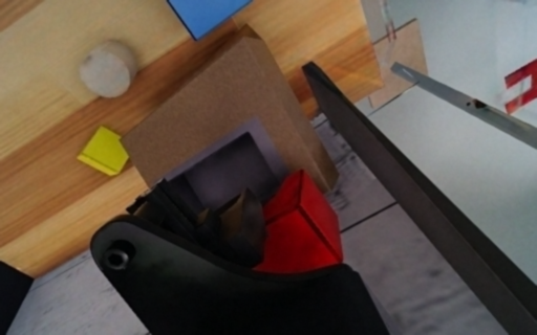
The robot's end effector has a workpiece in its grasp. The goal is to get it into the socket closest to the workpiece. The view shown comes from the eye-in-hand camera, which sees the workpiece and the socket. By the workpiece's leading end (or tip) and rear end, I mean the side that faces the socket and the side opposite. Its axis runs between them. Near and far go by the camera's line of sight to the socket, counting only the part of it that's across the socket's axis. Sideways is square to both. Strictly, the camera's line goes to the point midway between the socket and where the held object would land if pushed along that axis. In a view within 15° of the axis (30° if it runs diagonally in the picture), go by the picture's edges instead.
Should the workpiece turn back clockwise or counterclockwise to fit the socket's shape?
clockwise

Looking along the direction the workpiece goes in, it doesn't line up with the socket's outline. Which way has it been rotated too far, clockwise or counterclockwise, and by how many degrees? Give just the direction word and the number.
counterclockwise 2

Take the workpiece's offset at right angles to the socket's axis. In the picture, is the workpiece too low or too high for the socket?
It's too low in the picture.

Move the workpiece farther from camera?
Yes

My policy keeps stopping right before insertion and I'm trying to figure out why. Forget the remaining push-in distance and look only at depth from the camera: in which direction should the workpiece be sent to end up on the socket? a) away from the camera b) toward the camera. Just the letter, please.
a

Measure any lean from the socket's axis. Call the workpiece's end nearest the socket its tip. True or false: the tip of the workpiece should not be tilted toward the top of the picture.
True

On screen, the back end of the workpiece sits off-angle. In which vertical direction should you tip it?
Up

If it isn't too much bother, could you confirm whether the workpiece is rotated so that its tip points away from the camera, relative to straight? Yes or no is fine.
Yes

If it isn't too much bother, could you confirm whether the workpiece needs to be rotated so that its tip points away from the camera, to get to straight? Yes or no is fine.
No
